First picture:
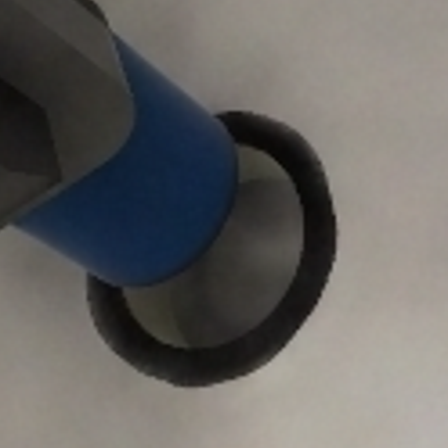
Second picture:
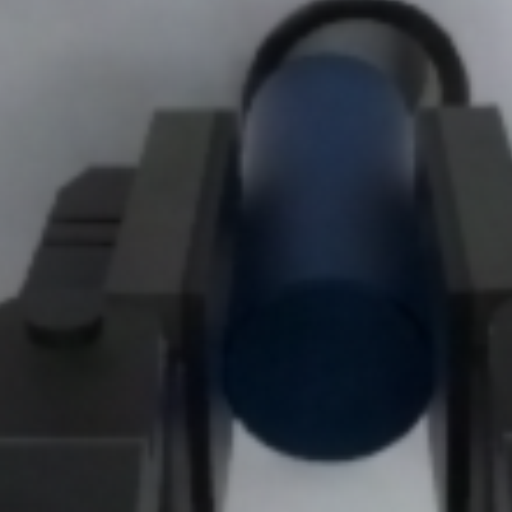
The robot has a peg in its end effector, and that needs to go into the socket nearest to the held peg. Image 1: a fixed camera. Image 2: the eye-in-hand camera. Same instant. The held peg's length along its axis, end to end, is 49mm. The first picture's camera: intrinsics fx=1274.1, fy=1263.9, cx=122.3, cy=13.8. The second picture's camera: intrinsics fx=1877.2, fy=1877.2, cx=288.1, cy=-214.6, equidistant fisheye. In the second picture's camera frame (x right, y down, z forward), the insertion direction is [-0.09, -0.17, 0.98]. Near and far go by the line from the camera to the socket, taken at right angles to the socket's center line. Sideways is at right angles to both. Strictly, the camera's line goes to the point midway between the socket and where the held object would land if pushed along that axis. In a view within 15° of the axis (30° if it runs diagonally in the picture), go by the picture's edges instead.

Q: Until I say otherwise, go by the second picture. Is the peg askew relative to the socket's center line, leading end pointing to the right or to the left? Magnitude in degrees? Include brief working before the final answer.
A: Leading end at (328, 127)
30 mm back along its center line: (328, 262)
If it were straight, that would be at (367, 254)
The difference has a component of 39.2 px to the left
At about 12.33 px/mm, that's 39.2 / 12.33 = 3.2 mm
Its tail end leans asin(3.2 / 30) = 6° that way, so its leading end points to the right
=> Right, 6 degrees
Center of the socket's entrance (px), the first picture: (205, 241)
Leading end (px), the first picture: (157, 196)
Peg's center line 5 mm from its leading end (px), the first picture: (120, 170)
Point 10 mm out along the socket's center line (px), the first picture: (140, 201)
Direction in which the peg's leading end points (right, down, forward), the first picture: [0.57, 0.49, 0.66]
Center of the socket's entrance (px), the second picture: (355, 102)
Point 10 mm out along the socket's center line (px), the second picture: (368, 138)
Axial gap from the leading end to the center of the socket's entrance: 4.4 mm
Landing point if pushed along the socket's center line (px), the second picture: (323, 112)
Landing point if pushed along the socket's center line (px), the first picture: (184, 213)

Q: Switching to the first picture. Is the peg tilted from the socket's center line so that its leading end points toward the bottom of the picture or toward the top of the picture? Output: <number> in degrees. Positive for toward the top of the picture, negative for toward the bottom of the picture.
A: -2

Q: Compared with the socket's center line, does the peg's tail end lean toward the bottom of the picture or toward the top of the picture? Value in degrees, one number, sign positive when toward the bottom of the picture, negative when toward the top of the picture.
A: -2
